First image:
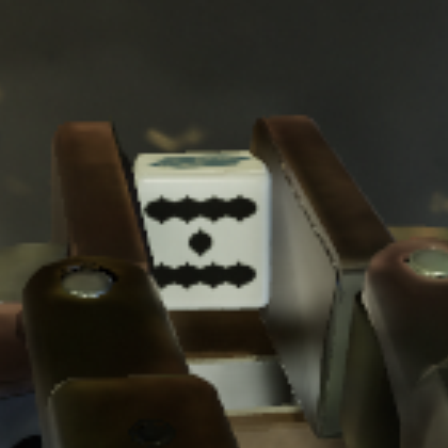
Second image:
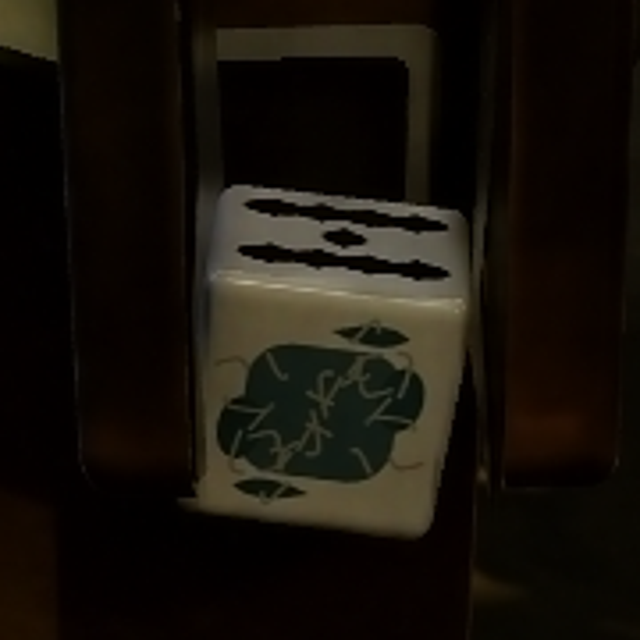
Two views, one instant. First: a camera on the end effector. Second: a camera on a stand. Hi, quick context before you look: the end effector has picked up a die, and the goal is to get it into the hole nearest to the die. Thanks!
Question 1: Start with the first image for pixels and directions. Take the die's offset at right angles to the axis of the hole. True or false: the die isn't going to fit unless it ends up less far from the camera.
True
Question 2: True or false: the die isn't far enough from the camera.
False
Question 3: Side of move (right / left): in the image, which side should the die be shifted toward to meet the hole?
Right
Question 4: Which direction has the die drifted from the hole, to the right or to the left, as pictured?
It has drifted to the left.
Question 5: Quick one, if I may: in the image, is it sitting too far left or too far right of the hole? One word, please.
left
